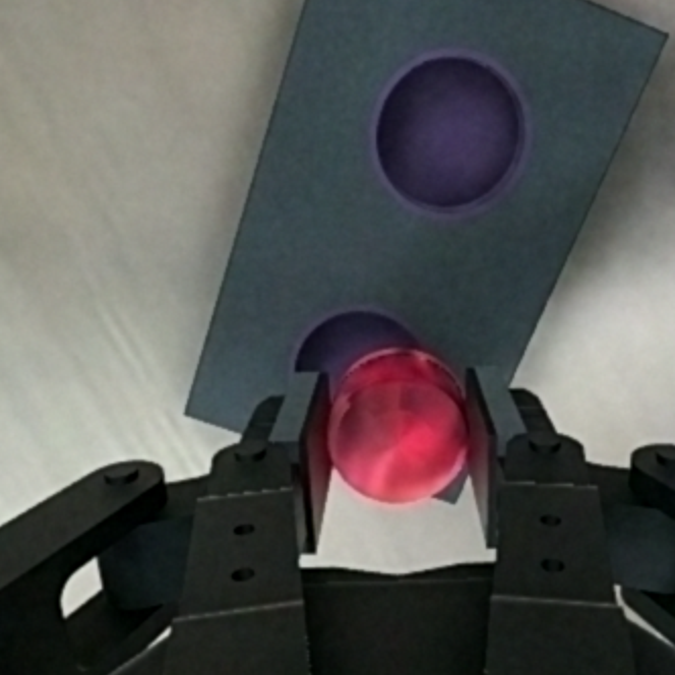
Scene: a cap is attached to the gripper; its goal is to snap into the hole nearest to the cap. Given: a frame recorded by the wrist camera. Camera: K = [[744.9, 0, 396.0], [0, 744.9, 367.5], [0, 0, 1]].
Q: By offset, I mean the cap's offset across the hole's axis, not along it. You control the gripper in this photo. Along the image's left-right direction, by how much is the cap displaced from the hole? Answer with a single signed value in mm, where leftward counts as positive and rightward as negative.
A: -9.6 mm

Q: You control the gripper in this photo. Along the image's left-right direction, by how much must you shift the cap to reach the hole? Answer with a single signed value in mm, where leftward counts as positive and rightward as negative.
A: +9.6 mm

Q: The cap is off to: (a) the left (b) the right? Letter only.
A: b

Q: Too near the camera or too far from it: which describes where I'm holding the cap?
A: Too far from it.
